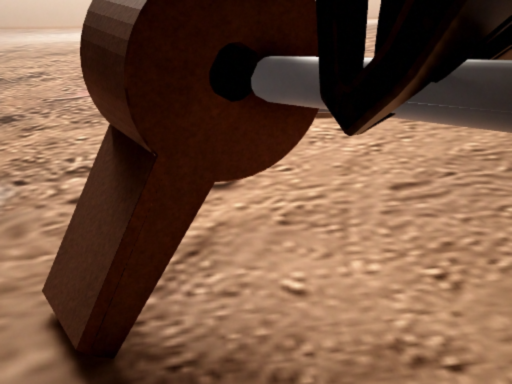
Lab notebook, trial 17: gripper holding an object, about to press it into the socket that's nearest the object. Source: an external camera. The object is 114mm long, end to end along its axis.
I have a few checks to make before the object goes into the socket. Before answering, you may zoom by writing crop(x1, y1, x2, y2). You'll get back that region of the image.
crop(180, 0, 370, 190)
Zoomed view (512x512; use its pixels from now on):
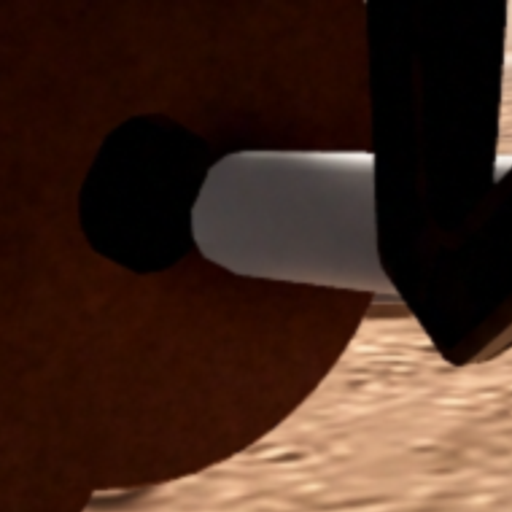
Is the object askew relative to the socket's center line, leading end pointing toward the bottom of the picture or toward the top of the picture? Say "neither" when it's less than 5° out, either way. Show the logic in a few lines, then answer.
Leading end at (242, 213)
20 mm back along its center line: (344, 220)
If it were straight, that would be at (346, 248)
The difference has a component of 25.9 px toward the top of the picture
At about 10.45 px/mm, that's 25.9 / 10.45 = 2.5 mm
Its tail end leans asin(2.5 / 20) = 7° that way, so its leading end points toward the bottom of the picture
Answer: Down
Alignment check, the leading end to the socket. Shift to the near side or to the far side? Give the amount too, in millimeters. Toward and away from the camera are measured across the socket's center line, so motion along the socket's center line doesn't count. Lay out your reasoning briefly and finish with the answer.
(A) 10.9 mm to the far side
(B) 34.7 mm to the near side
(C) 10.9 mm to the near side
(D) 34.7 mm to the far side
Leading end at (242, 213), socket at (149, 194)
Gap along the axis ≈ 1.0 mm
Pushed straight in, it lands at (238, 211)
Its miss has a component of 89.7 px to the far side
Scale that way ≈ 8.24 px/mm
Offset = 89.7 / 8.24 = 10.9 mm
Answer: C
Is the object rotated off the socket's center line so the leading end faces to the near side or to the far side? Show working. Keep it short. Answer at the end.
If it were straight, the object would be seen about 32° from end-on
It's seen about 29° from end-on
Its tail end leans 32 - 29 = 3° to the near side, so its leading end points to the far side
Answer: Far side
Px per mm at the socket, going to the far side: 8.5
